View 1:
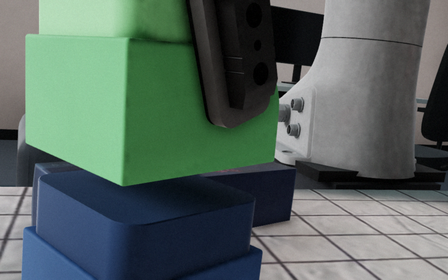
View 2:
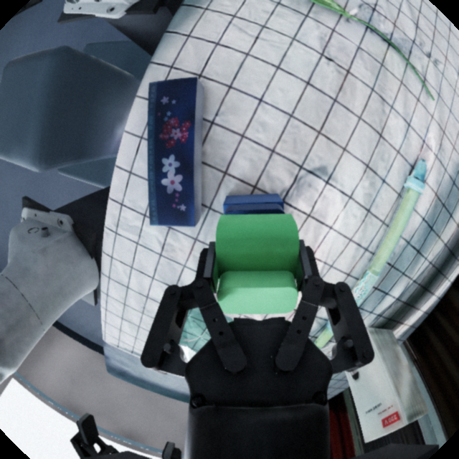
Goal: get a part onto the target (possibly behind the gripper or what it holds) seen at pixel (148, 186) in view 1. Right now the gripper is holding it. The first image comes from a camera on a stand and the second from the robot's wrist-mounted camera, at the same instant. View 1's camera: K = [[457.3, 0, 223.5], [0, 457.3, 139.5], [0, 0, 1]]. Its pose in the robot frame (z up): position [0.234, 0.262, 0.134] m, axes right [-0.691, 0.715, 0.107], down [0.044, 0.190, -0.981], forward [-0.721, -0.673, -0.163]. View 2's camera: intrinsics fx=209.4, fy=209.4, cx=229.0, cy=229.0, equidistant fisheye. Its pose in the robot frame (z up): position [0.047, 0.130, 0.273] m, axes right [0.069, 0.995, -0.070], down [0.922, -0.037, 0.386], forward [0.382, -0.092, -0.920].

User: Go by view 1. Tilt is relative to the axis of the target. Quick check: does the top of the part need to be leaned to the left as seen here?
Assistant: No.
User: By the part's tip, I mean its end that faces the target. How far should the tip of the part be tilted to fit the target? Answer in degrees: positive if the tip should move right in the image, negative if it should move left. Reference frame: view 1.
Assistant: -2°
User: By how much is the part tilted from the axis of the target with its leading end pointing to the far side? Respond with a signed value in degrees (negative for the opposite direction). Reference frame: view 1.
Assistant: 0
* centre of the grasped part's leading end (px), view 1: [150, 152]
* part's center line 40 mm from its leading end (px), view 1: [155, 36]
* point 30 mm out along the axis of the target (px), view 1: [155, 103]
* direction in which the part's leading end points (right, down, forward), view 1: [-0.07, 0.98, 0.17]
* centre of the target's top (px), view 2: [255, 239]
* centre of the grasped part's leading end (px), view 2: [256, 245]
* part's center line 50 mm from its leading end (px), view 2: [257, 279]
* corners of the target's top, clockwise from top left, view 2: [221, 210], [286, 208], [284, 263], [226, 265]
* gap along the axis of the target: 13 mm
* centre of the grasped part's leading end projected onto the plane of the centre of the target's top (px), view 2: [255, 239]
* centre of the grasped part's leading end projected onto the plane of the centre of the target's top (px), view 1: [147, 187]
